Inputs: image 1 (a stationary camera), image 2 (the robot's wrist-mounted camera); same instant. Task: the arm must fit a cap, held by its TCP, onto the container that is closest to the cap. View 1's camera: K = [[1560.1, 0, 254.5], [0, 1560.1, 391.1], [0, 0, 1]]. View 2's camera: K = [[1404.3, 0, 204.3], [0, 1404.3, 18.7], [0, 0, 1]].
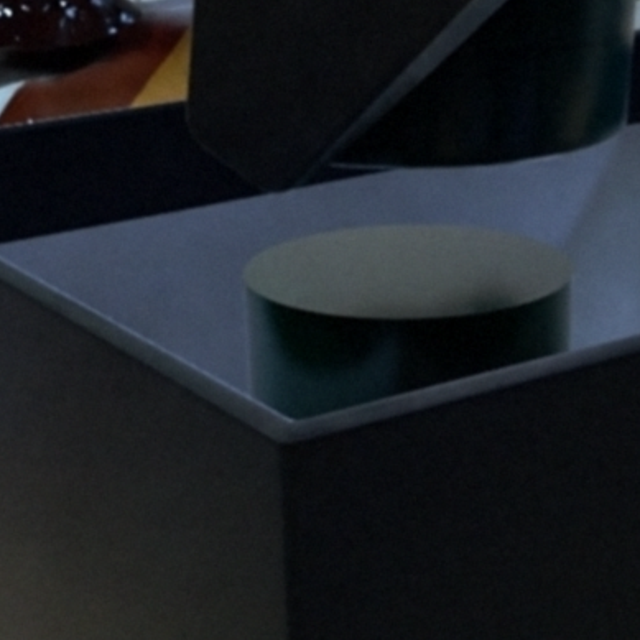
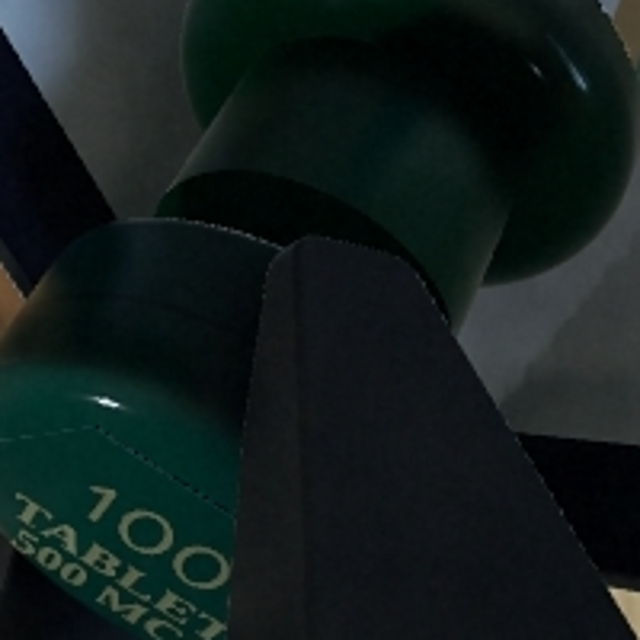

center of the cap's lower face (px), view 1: (410, 125)
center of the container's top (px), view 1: (406, 266)
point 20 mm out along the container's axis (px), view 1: (404, 52)
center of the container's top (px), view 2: (296, 290)
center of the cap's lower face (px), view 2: (249, 375)
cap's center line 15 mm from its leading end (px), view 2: (175, 521)
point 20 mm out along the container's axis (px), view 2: (204, 461)
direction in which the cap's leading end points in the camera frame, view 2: [0.42, -0.61, 0.67]
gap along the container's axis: 12.7 mm
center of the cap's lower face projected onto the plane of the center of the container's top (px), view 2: (305, 270)
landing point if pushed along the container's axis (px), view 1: (411, 256)
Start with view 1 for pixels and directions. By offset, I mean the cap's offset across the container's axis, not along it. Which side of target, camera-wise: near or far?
Far.
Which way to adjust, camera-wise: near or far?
Near.
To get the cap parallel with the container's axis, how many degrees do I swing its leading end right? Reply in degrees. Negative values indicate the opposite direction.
1
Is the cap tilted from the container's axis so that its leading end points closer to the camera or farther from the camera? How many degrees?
closer, 1°
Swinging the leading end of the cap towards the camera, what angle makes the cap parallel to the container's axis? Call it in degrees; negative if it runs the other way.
-1
